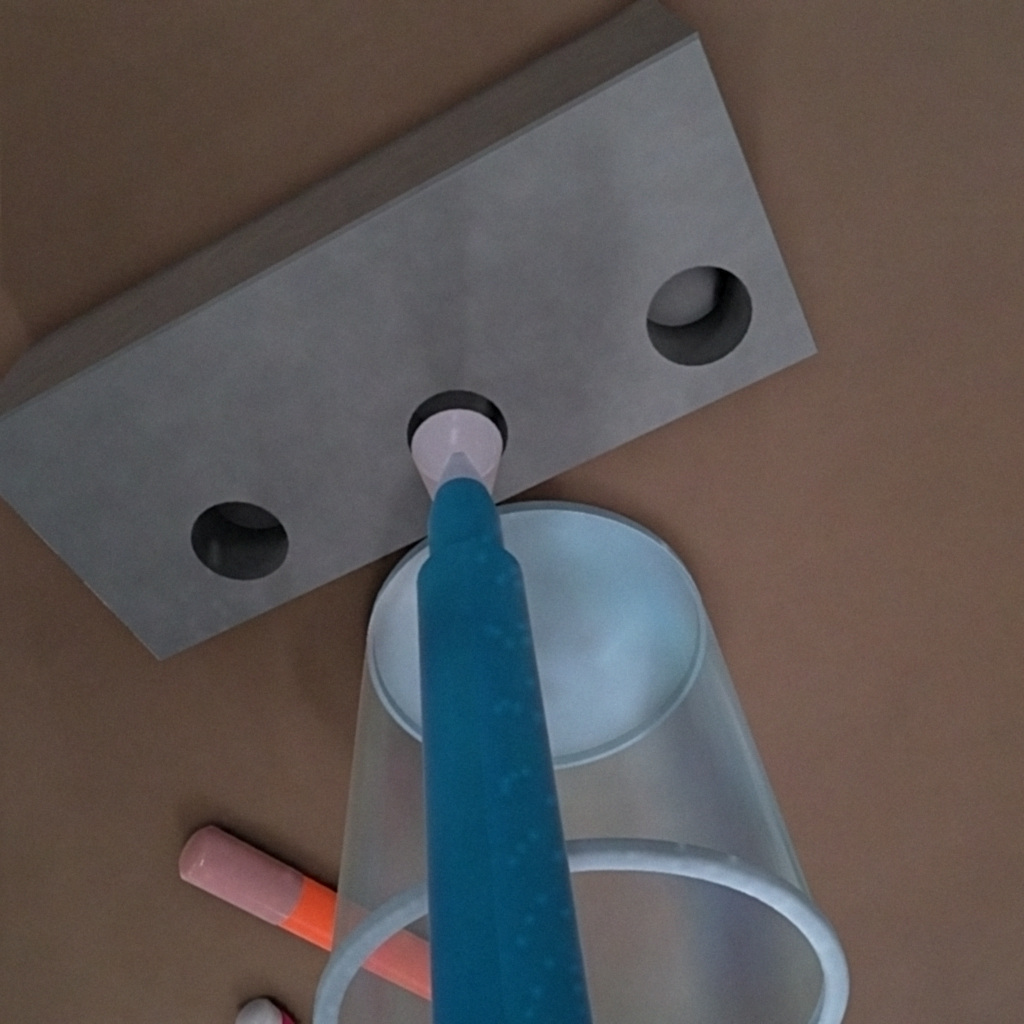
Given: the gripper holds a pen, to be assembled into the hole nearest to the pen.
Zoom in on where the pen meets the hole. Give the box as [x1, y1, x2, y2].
[300, 330, 620, 650]
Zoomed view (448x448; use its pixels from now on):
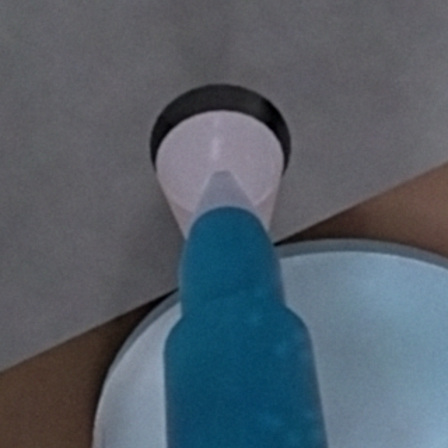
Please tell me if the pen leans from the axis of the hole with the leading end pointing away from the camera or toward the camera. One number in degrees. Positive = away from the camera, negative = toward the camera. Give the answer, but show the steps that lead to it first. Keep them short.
Leading end at (219, 155)
30 mm back along its center line: (234, 320)
If it were straight, that would be at (223, 299)
The difference has a component of 21.7 px away from the camera
At about 7.99 px/mm, that's 21.7 / 7.99 = 2.7 mm
Its rear end leans asin(2.7 / 30) = 5° that way, so its leading end points toward the camera
=> -5
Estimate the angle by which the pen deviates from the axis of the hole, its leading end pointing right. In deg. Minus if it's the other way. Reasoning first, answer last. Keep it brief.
Leading end at (219, 155)
30 mm back along its center line: (234, 320)
If it were straight, that would be at (223, 299)
The difference has a component of 11.3 px right
At about 9.79 px/mm, that's 11.3 / 9.79 = 1.2 mm
Its rear end leans asin(1.2 / 30) = 2° that way, so its leading end points left
=> -2
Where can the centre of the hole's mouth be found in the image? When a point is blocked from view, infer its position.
(220, 147)
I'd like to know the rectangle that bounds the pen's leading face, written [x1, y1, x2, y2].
[159, 105, 277, 203]
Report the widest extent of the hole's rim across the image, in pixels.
142 px
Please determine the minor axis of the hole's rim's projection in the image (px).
124 px
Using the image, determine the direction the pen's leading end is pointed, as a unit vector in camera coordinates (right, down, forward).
[-0.10, -0.62, 0.78]
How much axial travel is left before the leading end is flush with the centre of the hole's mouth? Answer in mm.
2.2 mm
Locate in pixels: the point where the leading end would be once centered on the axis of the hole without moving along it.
(220, 156)
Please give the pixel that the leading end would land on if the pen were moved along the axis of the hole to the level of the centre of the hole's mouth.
(218, 146)
